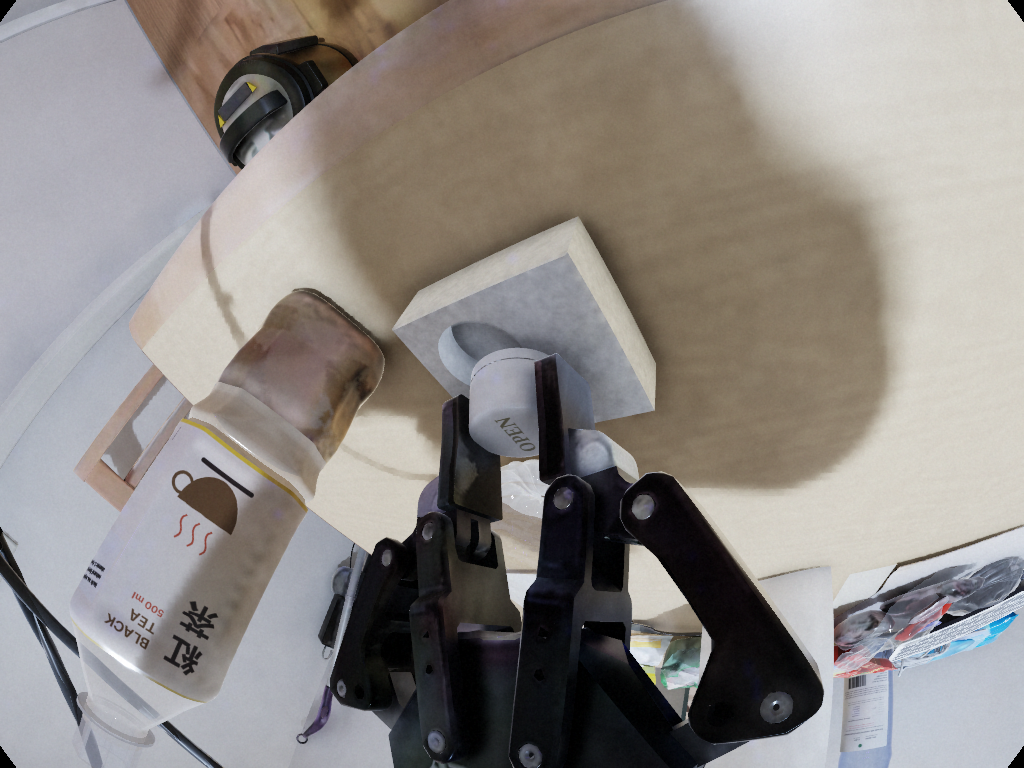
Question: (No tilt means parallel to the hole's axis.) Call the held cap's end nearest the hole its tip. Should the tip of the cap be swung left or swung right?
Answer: It should be swung right.
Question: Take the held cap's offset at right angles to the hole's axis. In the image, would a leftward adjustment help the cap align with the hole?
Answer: Yes
